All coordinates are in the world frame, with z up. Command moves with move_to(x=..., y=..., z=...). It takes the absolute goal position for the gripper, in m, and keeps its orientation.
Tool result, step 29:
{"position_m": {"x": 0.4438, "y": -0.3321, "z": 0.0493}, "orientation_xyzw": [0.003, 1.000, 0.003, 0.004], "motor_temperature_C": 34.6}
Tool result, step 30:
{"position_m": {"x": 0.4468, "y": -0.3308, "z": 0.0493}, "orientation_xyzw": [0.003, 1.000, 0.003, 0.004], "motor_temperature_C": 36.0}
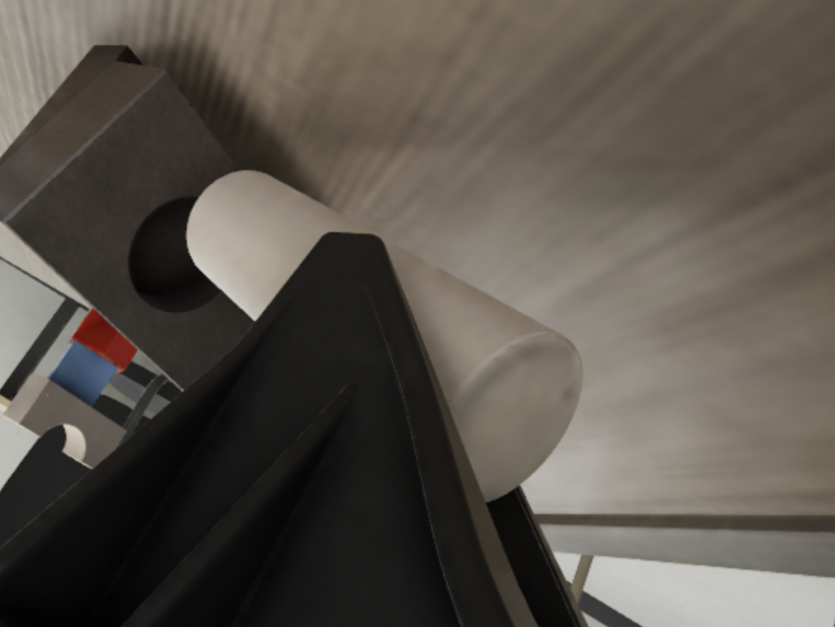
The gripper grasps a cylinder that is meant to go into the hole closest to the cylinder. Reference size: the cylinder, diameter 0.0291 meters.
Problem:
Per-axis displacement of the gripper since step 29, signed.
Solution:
{"x": 0.0030, "y": 0.0013, "z": 0.0000}

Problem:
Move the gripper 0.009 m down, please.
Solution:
move_to(x=0.4468, y=-0.3308, z=0.0403)
